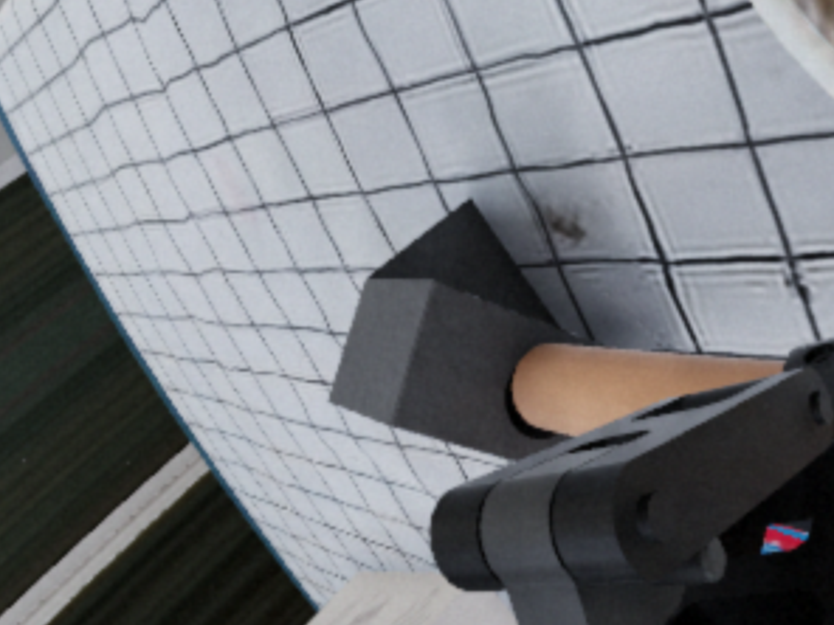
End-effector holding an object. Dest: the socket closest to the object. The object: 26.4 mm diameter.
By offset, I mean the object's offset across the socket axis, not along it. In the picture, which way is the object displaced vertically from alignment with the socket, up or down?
Up
